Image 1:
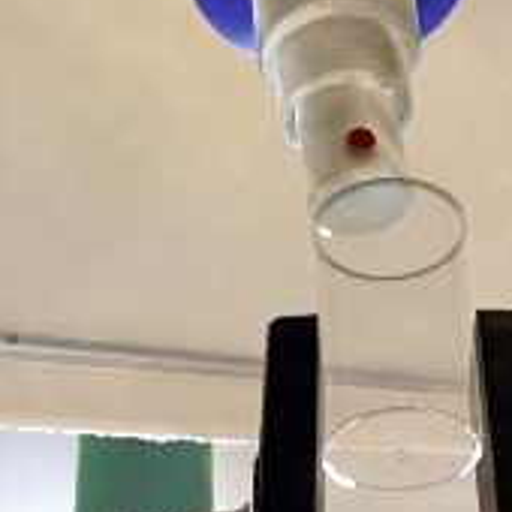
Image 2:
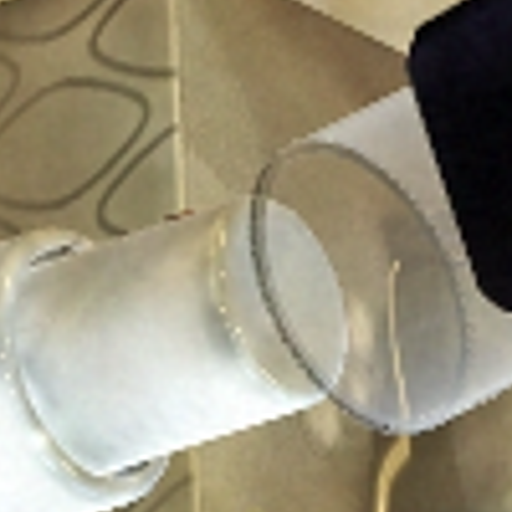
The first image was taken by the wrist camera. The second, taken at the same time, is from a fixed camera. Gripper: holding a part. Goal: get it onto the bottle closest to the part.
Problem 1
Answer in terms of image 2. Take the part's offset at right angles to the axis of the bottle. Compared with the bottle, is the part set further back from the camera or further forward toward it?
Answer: Further back
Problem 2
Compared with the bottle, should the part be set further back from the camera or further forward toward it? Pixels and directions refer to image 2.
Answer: Further forward
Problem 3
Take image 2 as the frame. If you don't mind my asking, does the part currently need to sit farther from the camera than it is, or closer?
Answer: closer
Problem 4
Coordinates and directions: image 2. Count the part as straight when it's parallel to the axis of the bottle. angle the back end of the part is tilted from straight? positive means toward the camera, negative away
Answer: +2.5°
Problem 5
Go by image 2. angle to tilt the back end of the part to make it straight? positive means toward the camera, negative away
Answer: -2.5°
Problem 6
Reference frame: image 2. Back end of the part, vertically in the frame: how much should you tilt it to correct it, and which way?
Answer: 6.1°, down
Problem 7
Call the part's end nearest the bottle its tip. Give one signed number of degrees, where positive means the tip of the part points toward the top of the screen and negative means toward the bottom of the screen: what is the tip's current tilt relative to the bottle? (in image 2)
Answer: -6.1
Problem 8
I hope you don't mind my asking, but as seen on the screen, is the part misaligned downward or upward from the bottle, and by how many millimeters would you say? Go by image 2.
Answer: Downward, 1 mm
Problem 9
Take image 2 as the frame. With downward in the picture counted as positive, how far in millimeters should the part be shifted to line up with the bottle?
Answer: -1 mm
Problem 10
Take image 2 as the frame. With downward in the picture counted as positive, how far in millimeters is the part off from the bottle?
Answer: +1 mm
